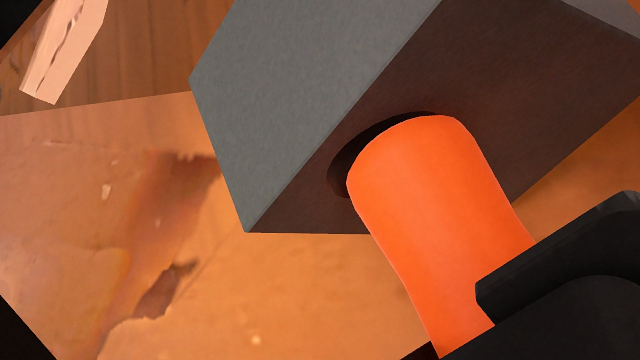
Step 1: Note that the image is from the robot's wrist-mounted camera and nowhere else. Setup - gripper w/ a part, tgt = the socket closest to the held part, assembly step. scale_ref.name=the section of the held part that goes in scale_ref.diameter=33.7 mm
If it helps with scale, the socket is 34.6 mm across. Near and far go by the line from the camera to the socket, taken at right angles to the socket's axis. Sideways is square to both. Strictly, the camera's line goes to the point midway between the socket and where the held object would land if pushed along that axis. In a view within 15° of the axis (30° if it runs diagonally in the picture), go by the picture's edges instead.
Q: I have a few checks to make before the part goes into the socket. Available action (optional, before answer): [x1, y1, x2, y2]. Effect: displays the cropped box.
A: [300, 80, 550, 330]
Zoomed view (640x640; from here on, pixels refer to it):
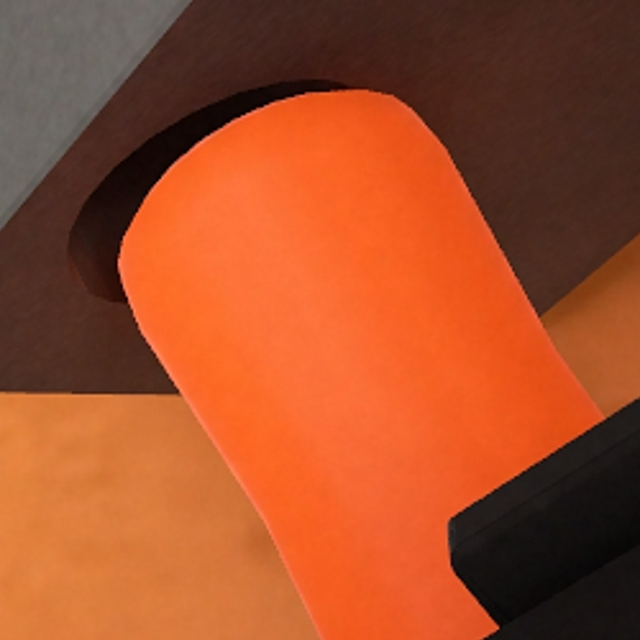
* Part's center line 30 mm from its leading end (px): [410, 440]
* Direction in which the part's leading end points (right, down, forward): [-0.38, -0.77, 0.52]
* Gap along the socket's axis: 1 mm
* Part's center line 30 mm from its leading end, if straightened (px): [404, 445]
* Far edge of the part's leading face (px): [295, 254]
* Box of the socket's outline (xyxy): [65, 79, 384, 304]
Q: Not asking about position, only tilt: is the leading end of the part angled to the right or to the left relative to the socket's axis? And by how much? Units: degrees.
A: Left, 1 degree
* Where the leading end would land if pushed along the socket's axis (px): [255, 180]
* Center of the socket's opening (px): [227, 199]
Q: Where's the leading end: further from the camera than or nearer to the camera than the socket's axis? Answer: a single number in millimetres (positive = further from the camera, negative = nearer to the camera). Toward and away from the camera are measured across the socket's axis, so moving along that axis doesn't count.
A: -1
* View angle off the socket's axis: 61 degrees
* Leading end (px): [261, 190]
